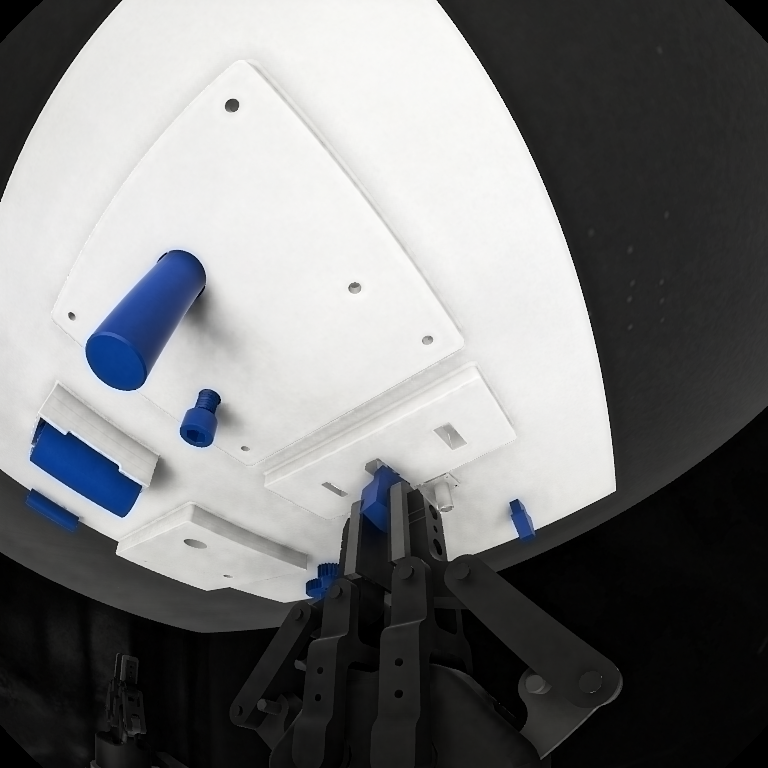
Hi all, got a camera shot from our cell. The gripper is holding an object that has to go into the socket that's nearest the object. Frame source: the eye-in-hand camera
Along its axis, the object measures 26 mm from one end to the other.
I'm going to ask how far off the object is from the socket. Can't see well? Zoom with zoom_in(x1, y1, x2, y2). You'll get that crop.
zoom_in(330, 430, 460, 560)
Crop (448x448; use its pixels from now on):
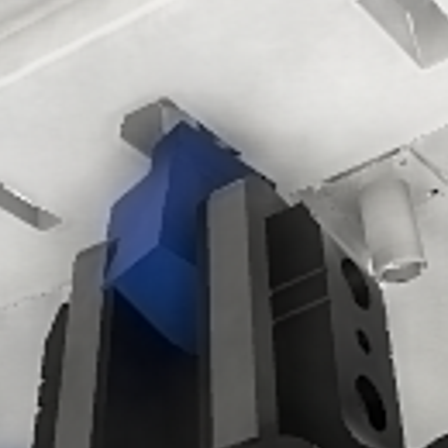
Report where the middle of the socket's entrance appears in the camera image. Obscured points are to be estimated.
[174, 141]
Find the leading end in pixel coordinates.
[210, 169]
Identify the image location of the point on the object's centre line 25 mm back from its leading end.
[196, 305]
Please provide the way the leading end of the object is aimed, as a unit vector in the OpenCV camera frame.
[0.08, -0.43, 0.90]
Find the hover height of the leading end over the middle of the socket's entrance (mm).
5 mm
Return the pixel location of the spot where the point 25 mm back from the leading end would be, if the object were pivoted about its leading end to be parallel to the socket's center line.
[232, 338]
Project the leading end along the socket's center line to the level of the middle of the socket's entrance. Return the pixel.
[206, 136]
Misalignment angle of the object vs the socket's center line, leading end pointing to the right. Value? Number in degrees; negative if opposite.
9
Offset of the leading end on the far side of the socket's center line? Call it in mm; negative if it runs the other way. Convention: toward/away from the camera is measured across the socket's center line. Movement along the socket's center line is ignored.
0
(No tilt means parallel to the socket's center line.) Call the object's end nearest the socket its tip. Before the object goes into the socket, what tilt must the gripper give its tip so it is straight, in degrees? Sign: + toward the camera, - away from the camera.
+18°
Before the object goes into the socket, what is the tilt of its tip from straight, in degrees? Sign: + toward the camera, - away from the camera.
-18°
